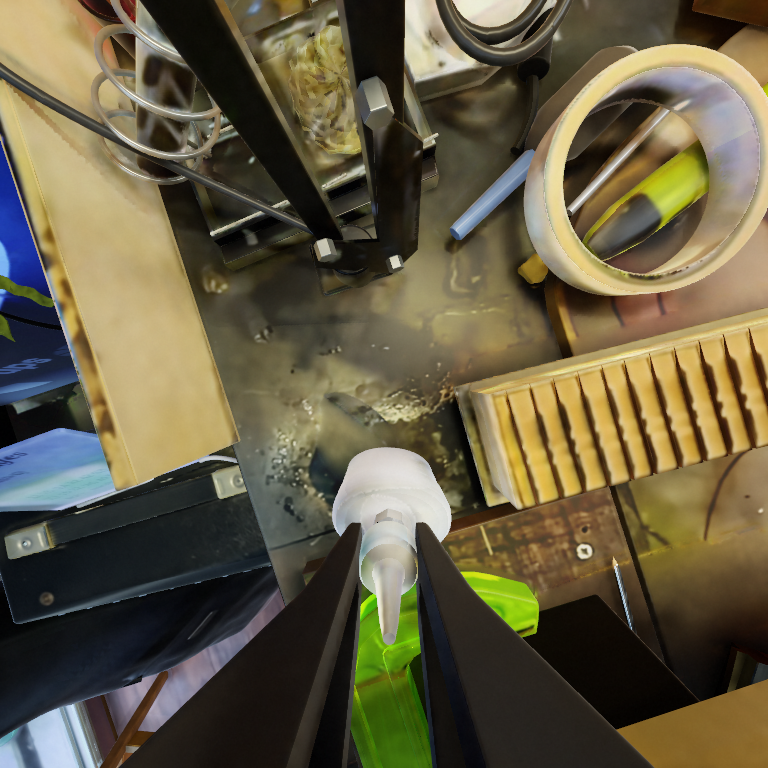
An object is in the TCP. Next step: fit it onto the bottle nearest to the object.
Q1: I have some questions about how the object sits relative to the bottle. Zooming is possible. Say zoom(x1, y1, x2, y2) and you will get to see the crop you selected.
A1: zoom(260, 450, 490, 680)
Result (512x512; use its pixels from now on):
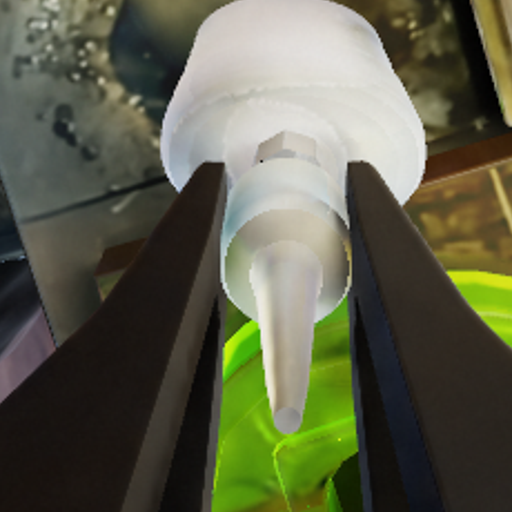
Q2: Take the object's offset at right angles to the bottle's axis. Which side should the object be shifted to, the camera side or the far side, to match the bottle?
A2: The far side, 2.7 mm.
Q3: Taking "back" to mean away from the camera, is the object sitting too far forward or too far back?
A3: too far forward
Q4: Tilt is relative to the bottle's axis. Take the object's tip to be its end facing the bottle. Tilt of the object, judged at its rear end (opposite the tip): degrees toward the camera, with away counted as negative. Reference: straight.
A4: -2°
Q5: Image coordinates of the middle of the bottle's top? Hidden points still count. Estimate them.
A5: [289, 190]
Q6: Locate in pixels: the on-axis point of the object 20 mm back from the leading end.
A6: [286, 313]
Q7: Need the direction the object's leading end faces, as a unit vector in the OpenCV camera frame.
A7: [0.01, -0.05, 1.00]
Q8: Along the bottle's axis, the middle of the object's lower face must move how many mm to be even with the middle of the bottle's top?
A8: 15.5 mm
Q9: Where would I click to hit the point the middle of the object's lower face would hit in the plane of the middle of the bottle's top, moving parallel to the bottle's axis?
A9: [286, 171]
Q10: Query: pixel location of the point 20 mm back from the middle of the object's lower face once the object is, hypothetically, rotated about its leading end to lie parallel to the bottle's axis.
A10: [285, 307]
